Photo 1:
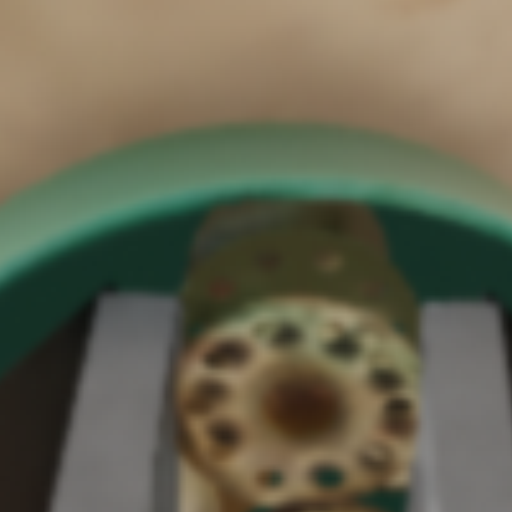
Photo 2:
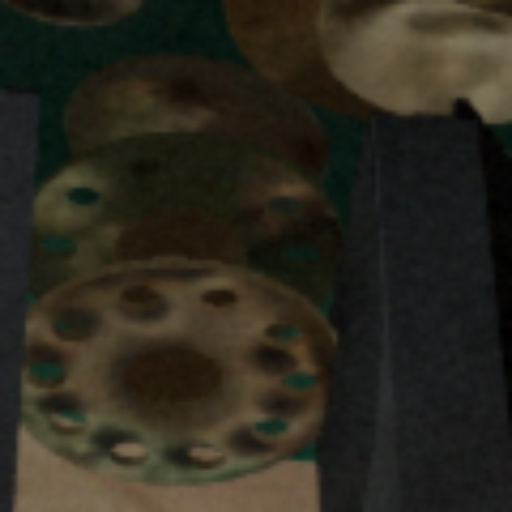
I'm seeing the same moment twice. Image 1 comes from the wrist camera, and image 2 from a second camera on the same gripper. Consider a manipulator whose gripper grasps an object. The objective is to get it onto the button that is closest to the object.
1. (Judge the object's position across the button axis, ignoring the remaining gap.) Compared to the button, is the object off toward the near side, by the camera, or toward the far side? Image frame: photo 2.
Toward the near side, 2 mm.

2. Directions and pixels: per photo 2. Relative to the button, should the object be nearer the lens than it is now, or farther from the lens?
Farther

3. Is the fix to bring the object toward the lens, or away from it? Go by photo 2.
Away from the lens, 2 mm.

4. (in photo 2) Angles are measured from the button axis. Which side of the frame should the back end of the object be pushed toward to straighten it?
Left

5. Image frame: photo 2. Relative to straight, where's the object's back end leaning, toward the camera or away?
It's leaning toward the camera.
